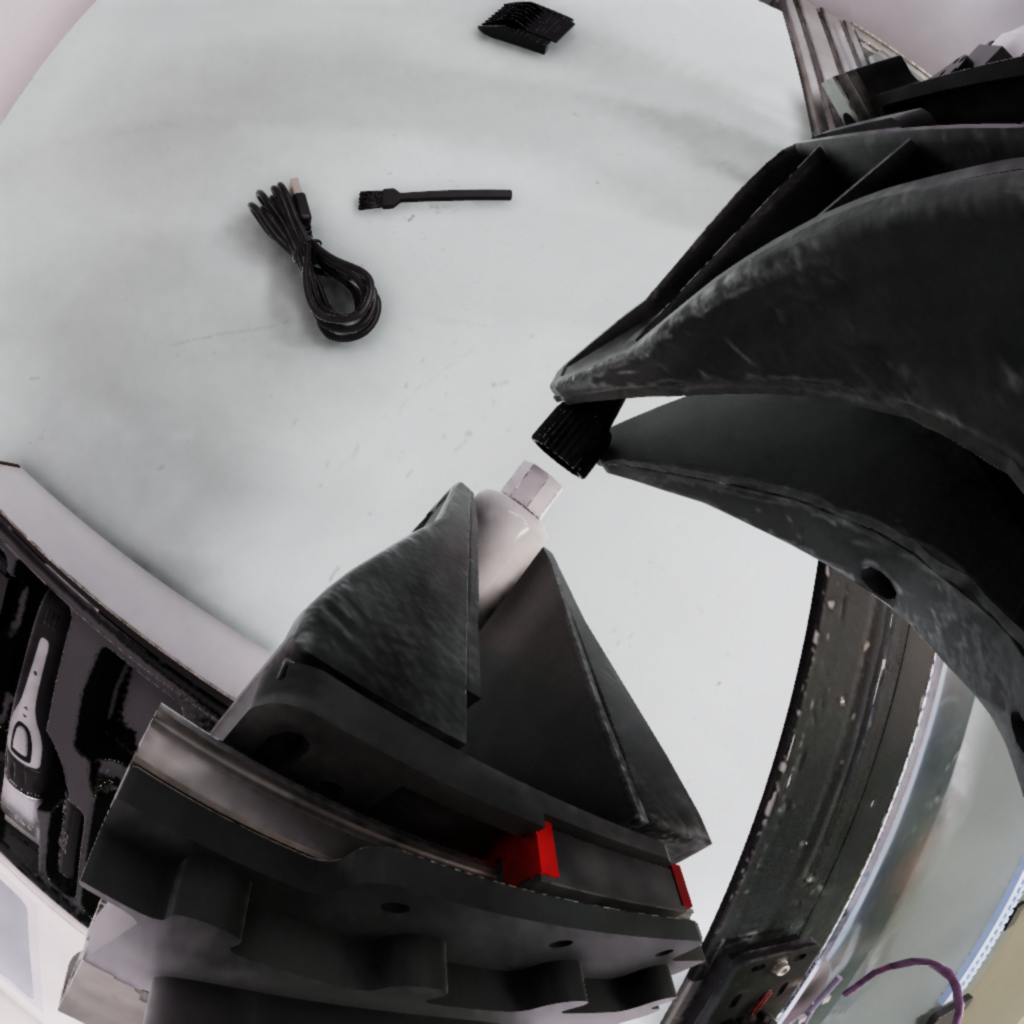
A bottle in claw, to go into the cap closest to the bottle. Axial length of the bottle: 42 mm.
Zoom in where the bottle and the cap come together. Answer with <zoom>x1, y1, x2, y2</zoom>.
<zoom>460, 400, 620, 560</zoom>
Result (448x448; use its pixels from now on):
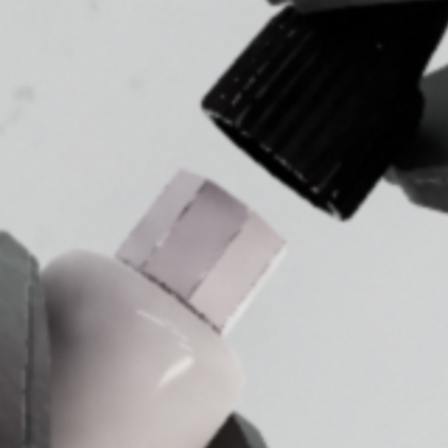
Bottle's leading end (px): [233, 211]
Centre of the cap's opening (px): [272, 164]
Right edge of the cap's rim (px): [334, 215]
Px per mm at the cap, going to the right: 12.0
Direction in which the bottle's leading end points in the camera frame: [0.60, -0.80, 0.09]
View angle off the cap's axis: 84°
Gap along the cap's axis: 5 mm
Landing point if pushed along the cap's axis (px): [268, 167]
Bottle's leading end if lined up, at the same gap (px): [235, 209]
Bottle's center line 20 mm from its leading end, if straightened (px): [88, 392]
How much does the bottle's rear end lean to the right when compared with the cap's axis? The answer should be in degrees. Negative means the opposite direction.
2
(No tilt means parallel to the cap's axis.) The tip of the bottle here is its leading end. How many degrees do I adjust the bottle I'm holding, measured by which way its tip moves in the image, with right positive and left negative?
2°
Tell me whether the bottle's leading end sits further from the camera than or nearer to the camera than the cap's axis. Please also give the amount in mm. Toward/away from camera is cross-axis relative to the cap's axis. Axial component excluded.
Hard to tell from this view: somewhere between 2 mm nearer and 9 mm further. A closer look or another angle would help.
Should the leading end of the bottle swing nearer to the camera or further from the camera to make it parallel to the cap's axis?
Nearer
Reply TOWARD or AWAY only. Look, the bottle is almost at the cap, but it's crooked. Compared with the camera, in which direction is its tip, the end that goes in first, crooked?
AWAY
